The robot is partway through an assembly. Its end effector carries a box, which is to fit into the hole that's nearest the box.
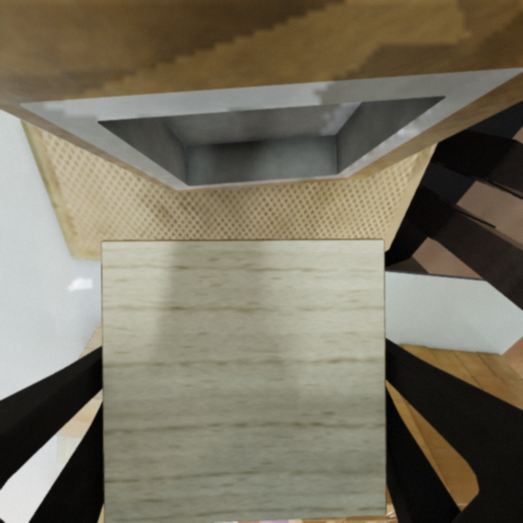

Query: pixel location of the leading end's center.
[248, 246]
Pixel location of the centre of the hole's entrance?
[266, 159]
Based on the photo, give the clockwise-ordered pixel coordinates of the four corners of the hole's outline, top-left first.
[95, 121], [448, 95], [337, 174], [188, 186]
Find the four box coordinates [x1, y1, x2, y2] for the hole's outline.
[95, 95, 448, 186]
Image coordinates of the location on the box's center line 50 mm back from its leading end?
[249, 355]
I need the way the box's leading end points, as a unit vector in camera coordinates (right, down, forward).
[-0.01, -1.00, 0.00]
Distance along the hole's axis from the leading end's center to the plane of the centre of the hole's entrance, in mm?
35.5 mm
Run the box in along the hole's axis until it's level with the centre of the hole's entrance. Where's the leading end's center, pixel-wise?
[241, 166]
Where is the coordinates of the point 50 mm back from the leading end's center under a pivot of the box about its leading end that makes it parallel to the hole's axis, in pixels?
[256, 350]
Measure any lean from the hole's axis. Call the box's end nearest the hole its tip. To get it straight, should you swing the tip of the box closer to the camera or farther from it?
closer
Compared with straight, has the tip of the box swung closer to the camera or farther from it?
farther
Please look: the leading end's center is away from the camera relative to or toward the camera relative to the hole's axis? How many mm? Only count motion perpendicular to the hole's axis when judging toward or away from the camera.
away, 8.1 mm
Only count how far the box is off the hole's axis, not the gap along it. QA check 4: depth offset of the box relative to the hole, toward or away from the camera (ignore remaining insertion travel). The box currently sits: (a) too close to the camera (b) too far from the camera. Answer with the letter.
b
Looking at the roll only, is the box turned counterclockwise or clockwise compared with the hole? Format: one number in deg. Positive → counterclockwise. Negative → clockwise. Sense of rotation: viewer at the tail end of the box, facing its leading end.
-1.0
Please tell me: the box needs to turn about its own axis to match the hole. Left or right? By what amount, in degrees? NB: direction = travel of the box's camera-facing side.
left, 1.0 deg
